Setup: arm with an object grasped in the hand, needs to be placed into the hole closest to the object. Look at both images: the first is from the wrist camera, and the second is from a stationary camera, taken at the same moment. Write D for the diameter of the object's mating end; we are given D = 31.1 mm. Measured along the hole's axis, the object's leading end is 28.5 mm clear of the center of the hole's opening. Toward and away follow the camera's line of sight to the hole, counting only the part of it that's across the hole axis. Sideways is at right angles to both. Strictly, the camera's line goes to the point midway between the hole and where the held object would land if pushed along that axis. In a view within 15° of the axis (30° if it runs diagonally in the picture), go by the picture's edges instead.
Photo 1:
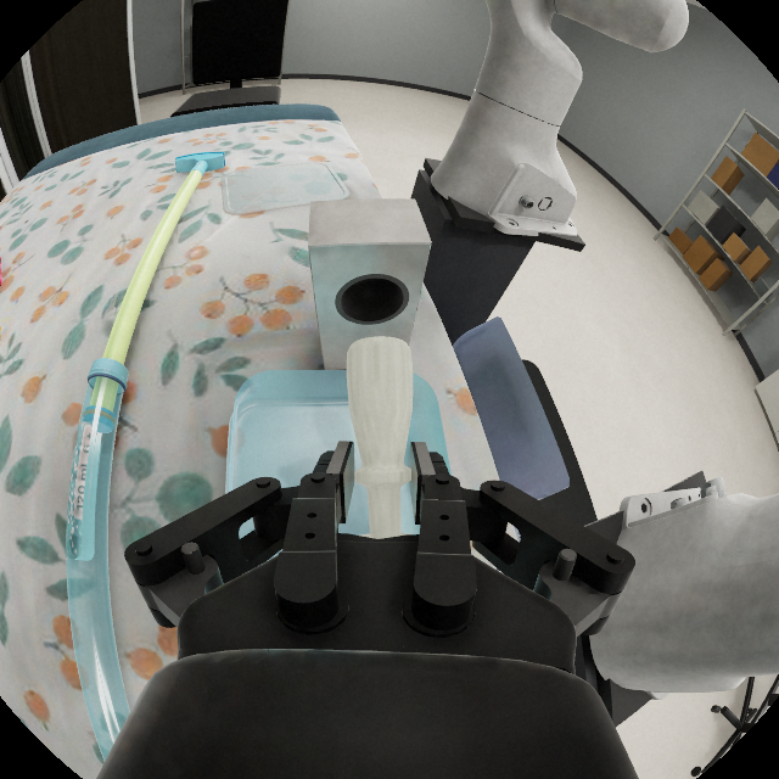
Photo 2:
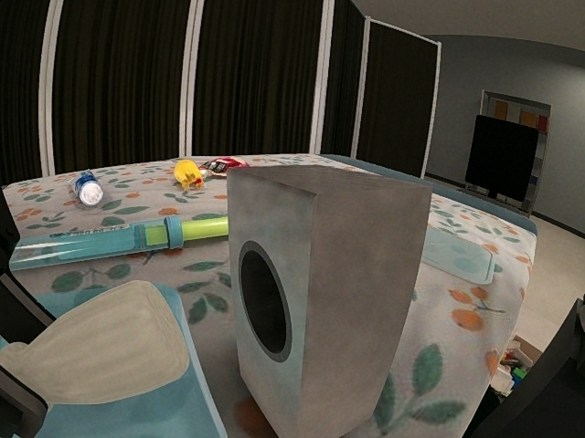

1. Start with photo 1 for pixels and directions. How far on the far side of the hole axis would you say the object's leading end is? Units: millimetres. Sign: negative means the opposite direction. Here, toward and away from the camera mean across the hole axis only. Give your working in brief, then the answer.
Photo 1: leading end at (378, 345), hole at (372, 301)
Photo 2: leading end at (168, 324), hole at (260, 302)
Let g be the gap along the axis, d the offset away from photo 1's camera, and s the offset to the right in photo 1
s ≈ 0.0 mm
In photo 1 it looks 21.2 mm out along the axis: 0.73 g + 0.68 d = 21.2
In photo 2 it looks 0.3 mm across the axis (down is positive): 0.88 d + 0.47 s = 0.3
Solving: g = 28.7 mm, d = 0.3 mm
=> 0.3

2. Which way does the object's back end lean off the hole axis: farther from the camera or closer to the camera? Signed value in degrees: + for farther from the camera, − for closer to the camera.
17

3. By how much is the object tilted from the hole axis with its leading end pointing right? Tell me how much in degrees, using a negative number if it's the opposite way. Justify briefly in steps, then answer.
Leading end at (378, 345)
50 mm back along its center line: (382, 451)
If it were straight, that would be at (393, 444)
The difference has a component of 12.6 px left
At about 2.32 px/mm, that's 12.6 / 2.32 = 5.4 mm
Its back end leans asin(5.4 / 50) = 6° that way, so its leading end points right
=> 6
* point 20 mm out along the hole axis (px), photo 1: (376, 330)
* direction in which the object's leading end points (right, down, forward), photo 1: [-0.04, -0.98, 0.18]
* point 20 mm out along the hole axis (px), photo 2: (196, 317)
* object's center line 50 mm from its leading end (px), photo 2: (45, 372)
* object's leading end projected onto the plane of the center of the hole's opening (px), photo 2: (260, 303)
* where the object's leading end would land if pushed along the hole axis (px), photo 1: (372, 301)
